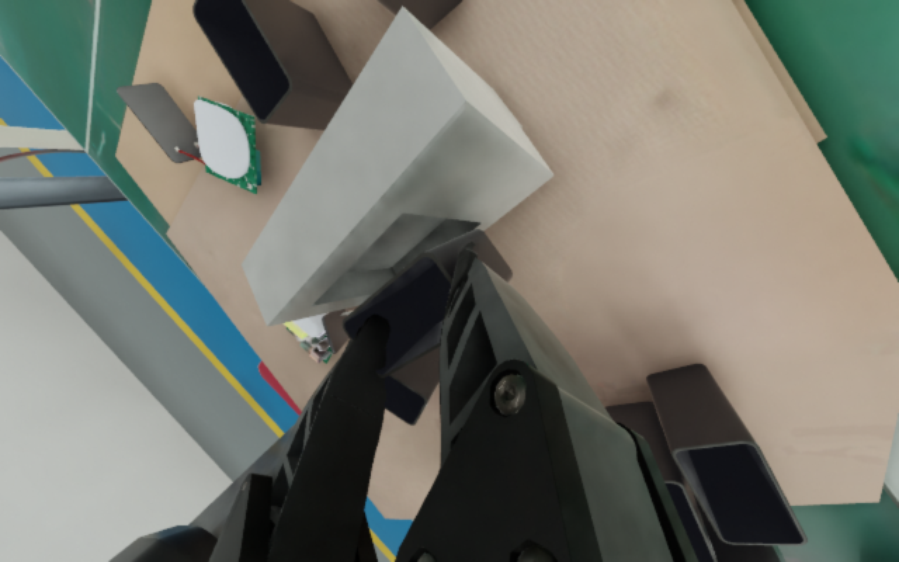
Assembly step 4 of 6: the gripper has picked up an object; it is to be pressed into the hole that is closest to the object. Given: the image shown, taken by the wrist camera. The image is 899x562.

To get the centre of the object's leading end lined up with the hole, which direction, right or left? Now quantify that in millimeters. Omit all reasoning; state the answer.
Left, 2.3 mm

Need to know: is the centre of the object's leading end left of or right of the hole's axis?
Right

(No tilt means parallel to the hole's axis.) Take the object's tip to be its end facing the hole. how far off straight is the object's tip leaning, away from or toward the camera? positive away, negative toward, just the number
-10.6°

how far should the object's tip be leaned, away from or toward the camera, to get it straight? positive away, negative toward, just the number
+10.6°

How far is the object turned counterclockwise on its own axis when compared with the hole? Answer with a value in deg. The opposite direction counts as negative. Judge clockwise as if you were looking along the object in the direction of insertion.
0.2

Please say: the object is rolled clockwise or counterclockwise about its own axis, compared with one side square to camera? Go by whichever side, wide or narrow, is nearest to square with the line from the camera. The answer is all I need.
Counterclockwise

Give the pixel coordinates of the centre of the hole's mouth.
(402,261)

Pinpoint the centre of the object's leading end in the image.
(413,271)

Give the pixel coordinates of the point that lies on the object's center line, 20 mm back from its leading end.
(440,309)

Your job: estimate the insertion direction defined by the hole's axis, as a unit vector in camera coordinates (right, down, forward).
[-0.49, -0.85, 0.19]

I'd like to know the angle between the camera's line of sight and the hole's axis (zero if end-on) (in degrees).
71.4°

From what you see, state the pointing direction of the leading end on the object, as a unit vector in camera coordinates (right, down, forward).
[-0.58, -0.81, -0.01]

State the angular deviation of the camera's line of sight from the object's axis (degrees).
84.7°

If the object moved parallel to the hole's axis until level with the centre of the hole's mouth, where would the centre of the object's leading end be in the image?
(406,259)
